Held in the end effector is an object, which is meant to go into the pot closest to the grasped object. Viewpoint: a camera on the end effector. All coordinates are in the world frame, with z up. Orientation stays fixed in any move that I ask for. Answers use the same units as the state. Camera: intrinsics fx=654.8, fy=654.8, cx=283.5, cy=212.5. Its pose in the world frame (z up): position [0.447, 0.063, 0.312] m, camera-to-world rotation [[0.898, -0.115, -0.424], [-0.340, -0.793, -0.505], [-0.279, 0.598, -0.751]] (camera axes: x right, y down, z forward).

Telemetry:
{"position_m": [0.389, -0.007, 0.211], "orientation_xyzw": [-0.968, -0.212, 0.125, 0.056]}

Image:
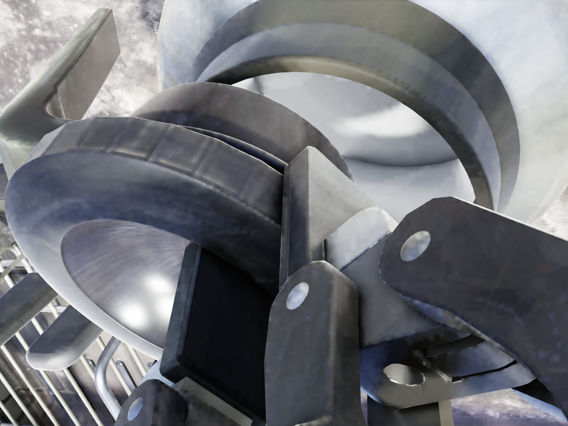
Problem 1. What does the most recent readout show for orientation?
[-0.968, -0.212, 0.125, 0.056]
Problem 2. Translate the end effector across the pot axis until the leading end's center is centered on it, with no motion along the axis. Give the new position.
[0.399, -0.030, 0.211]
